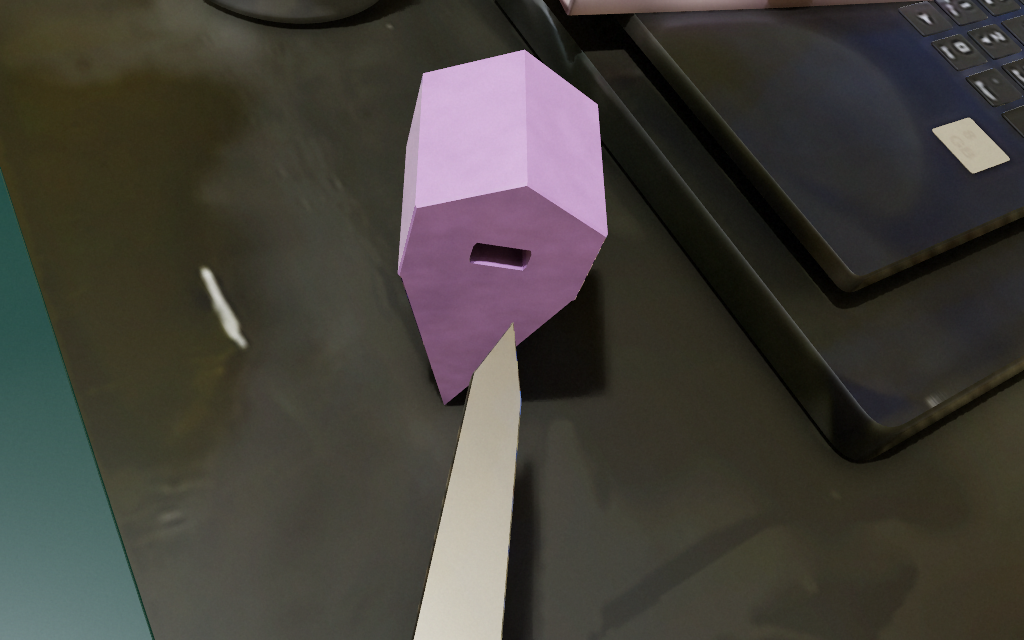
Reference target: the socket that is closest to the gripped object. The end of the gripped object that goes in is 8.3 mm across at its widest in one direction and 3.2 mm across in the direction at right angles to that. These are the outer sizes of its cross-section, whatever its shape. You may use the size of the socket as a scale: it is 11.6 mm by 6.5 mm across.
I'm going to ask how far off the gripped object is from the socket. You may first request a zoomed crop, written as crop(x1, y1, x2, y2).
crop(400, 190, 690, 480)
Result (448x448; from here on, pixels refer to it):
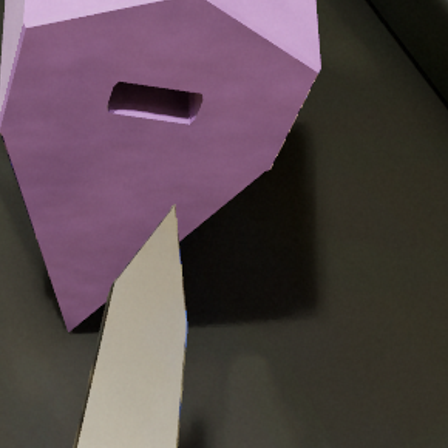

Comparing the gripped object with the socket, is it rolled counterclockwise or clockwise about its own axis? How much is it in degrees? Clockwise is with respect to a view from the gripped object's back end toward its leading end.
Counterclockwise, 2 deg

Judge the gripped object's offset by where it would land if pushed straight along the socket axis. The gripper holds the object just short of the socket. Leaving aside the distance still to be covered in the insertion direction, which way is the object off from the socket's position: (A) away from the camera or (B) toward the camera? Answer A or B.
B

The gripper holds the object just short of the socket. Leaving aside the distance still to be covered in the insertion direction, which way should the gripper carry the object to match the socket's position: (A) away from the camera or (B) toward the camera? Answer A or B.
A

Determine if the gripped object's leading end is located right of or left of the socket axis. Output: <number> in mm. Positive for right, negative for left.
2.1

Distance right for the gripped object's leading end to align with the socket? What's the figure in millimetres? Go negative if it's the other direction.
-2.1
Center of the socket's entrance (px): (154, 103)
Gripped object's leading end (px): (172, 208)
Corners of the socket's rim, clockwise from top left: (115, 80), (205, 94), (192, 124), (104, 112)
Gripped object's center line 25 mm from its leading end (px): (127, 390)
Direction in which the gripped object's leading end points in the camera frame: [0.20, -0.80, 0.57]
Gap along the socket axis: 18.5 mm
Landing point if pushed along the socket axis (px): (171, 87)
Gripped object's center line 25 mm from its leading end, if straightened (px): (174, 395)
